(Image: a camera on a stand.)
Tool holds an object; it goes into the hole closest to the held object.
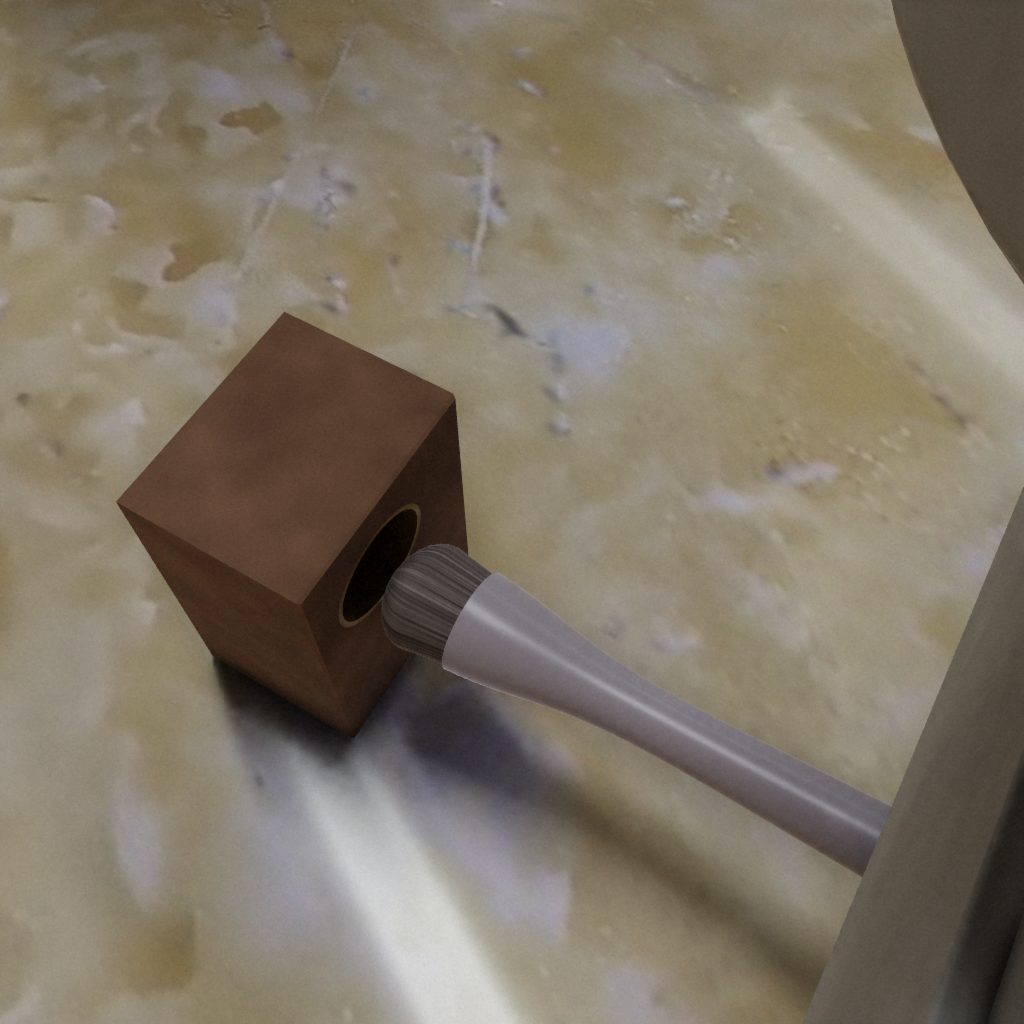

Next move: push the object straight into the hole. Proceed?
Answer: No. Move the object 0.8 mm toward the top of the picture and 1.6 mm to the near side. Then guide it straight in.
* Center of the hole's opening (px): [381, 565]
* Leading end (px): [394, 578]
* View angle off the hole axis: 71°
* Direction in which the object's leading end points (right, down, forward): [-0.86, -0.44, 0.27]
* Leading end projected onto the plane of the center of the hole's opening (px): [381, 571]
